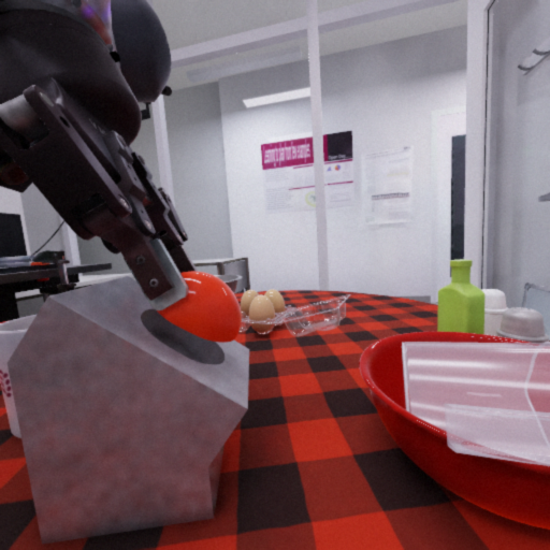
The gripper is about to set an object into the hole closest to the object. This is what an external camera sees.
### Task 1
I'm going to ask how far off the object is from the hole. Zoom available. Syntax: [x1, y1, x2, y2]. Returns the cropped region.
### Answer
[90, 230, 270, 410]
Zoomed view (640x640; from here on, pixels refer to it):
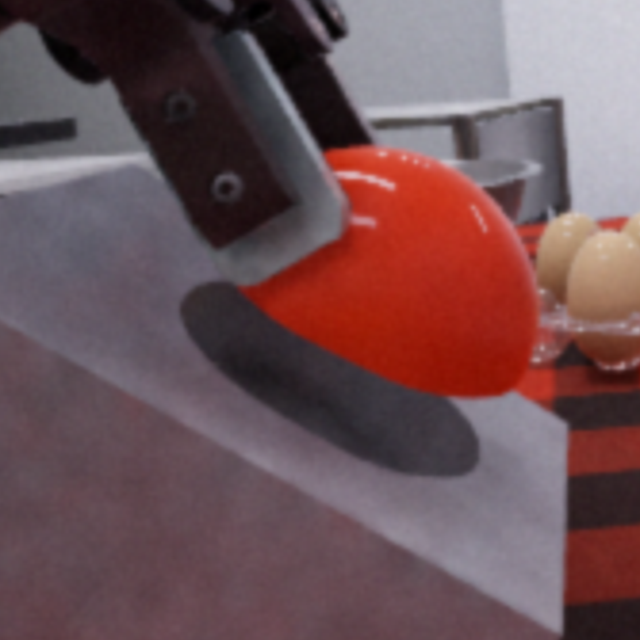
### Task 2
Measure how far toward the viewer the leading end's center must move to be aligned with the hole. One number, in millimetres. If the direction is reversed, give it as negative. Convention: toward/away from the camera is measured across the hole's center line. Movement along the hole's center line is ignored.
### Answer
-2
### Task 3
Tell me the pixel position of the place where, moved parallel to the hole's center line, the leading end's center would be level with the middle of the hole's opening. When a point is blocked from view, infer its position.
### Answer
[328, 376]
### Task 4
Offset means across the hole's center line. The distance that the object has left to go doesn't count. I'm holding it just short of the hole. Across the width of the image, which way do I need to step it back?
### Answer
To the right.
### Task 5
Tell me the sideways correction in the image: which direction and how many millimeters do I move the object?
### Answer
Right, 1 mm
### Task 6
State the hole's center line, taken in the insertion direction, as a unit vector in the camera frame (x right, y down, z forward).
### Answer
[-0.56, 0.83, 0.05]
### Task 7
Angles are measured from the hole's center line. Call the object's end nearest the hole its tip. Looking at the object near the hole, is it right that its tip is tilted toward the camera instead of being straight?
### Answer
No
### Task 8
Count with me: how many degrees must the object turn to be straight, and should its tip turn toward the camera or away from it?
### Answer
7 degrees, toward the camera.
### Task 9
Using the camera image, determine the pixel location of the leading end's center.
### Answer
[374, 308]
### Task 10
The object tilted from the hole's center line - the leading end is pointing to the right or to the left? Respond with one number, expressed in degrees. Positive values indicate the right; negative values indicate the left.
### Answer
4
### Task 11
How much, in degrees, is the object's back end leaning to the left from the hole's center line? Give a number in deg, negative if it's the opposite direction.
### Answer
4
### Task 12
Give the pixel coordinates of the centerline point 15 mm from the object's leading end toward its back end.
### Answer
[411, 240]
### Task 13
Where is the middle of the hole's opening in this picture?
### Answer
[337, 377]
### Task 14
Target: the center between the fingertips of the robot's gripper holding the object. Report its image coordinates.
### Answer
[347, 248]
